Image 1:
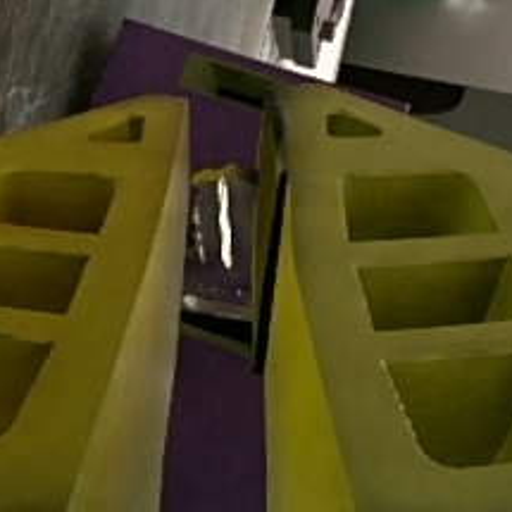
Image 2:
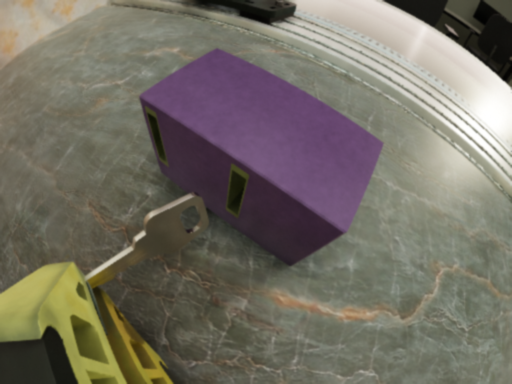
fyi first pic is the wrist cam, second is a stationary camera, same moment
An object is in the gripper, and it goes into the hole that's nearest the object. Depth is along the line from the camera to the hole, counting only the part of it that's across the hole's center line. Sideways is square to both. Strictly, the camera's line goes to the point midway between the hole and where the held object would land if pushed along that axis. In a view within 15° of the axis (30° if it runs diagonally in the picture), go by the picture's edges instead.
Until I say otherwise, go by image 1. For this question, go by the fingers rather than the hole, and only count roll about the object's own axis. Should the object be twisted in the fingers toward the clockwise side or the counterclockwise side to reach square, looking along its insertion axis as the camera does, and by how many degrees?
the counterclockwise side, 9 degrees

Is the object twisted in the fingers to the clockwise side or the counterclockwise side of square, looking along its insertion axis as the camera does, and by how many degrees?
the clockwise side, 9 degrees

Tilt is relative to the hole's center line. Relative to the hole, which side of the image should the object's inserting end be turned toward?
Right

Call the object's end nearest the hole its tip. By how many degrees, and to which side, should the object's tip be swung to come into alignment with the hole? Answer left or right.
5 degrees, right

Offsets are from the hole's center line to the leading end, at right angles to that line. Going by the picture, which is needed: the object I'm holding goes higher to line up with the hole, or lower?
lower

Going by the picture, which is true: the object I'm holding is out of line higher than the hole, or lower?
higher

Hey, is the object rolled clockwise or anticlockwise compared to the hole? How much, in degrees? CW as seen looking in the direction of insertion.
Anticlockwise, 11 deg

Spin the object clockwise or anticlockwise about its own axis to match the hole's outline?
Clockwise

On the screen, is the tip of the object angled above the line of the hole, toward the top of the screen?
No

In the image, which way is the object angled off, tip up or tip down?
Tip down
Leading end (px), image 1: (233, 313)
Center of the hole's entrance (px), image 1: (200, 319)
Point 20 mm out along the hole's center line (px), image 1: (181, 319)
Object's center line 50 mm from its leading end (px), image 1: (229, 175)
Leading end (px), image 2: (205, 209)
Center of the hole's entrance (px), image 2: (235, 195)
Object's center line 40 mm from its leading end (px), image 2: (100, 276)
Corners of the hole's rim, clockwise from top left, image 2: (232, 169), (246, 179), (237, 214), (227, 207)
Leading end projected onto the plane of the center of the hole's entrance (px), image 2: (229, 182)
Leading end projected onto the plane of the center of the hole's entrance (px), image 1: (241, 313)

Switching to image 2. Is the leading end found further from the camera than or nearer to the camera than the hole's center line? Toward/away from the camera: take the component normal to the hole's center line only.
Nearer

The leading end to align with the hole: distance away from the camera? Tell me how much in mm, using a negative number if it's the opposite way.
+4.9
